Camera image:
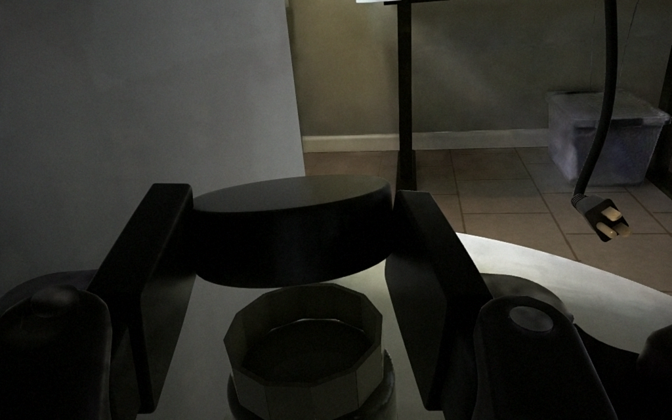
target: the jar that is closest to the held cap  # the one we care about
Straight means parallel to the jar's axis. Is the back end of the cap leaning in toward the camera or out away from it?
away
